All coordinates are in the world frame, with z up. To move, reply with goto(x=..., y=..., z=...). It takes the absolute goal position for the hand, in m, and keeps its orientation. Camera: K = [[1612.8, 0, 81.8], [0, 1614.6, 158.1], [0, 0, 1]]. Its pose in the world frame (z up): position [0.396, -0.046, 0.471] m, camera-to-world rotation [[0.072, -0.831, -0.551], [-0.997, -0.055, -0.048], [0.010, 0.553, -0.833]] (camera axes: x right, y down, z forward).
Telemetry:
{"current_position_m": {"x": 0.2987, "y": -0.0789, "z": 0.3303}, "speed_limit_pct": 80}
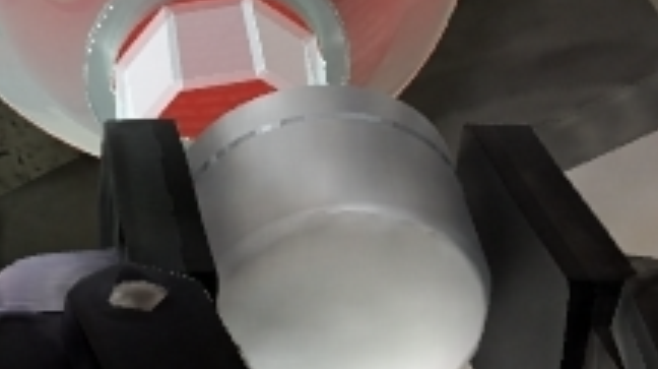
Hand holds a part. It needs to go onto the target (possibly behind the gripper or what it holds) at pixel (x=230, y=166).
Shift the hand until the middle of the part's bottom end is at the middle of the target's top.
goto(x=0.2978, y=-0.0711, z=0.3233)
